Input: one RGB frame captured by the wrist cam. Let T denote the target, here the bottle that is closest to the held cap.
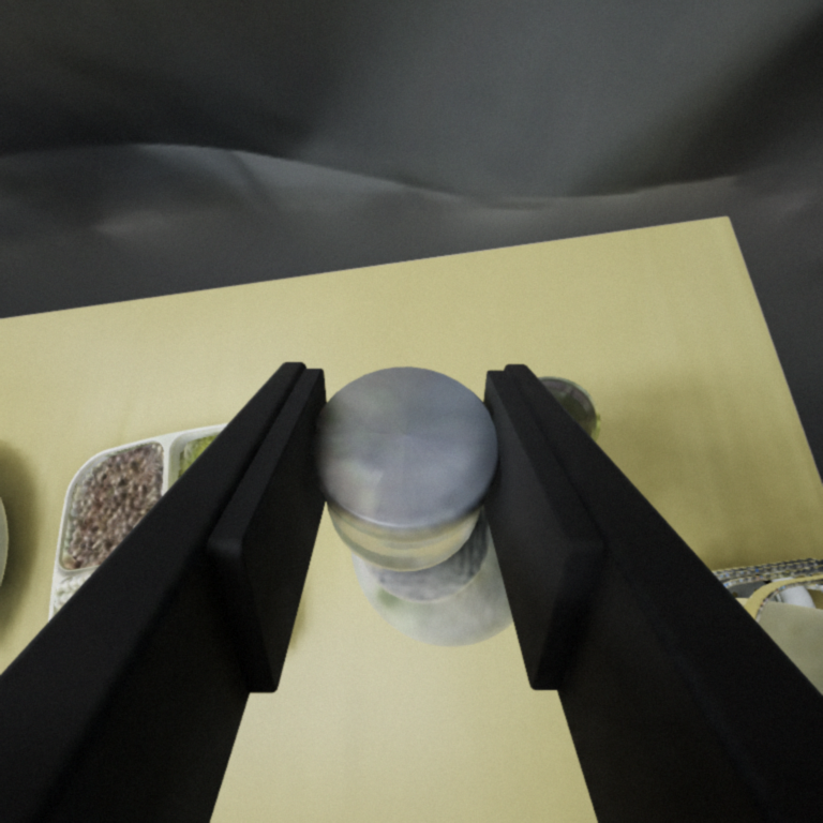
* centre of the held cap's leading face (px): (404, 495)
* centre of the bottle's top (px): (422, 529)
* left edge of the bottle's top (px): (356, 530)
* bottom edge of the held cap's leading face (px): (404, 573)
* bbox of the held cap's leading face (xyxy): [329, 432, 479, 573]
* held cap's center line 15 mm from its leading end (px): (405, 458)
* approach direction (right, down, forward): [0.16, 0.31, 0.94]
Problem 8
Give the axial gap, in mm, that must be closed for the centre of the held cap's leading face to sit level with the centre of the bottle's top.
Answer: Unclear from nearly end-on: about 0 to 11 mm. A look from the side would help.
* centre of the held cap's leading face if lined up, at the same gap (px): (417, 528)
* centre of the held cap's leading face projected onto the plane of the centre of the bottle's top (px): (409, 498)
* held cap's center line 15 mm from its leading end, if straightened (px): (388, 483)
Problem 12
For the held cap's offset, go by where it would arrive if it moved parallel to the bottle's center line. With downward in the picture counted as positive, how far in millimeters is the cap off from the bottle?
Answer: -6 mm
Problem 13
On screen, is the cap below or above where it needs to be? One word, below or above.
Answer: above
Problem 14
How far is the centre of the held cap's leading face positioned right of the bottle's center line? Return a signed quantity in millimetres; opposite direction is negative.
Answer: -3
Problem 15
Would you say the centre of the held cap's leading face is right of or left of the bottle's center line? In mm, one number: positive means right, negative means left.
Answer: -3
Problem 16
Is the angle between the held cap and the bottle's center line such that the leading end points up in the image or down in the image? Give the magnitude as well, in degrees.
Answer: 16 degrees down
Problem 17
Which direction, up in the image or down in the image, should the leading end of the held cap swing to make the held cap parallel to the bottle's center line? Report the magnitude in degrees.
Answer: 16 degrees up
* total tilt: 19 degrees
